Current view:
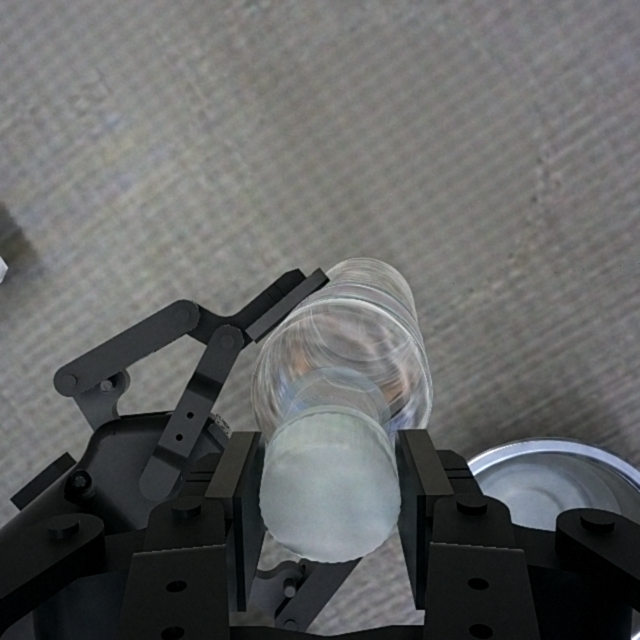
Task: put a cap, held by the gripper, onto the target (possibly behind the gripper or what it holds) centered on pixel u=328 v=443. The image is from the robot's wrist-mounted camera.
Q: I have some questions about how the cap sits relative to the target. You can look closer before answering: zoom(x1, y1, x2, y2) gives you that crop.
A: zoom(220, 350, 440, 570)
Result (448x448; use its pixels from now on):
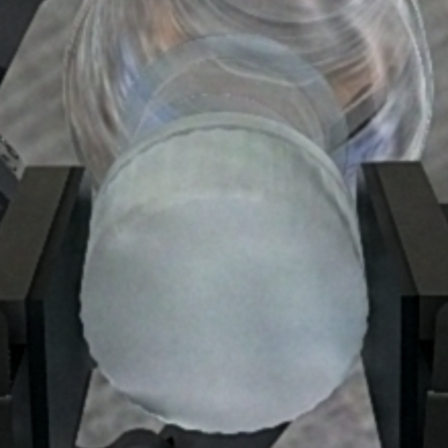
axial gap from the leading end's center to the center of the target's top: 14 mm
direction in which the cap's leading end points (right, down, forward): [0.03, -0.32, 0.95]
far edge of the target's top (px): [199, 282]
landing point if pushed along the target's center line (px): [233, 190]
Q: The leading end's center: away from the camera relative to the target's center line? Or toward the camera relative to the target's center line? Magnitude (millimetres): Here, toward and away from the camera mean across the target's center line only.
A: 0 mm
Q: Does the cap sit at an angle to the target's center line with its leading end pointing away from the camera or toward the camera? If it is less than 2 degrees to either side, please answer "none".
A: toward
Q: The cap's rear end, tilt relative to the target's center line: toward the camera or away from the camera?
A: away
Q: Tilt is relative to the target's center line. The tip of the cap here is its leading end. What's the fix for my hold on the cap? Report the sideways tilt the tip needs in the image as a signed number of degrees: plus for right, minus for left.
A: 6°
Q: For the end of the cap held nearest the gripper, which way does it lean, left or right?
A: right
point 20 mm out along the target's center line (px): [204, 255]
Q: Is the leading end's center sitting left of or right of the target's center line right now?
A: right
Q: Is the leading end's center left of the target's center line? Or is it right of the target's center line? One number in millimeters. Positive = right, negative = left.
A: 2
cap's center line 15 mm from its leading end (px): [222, 310]
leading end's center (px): [224, 234]
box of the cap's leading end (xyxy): [90, 111, 358, 350]
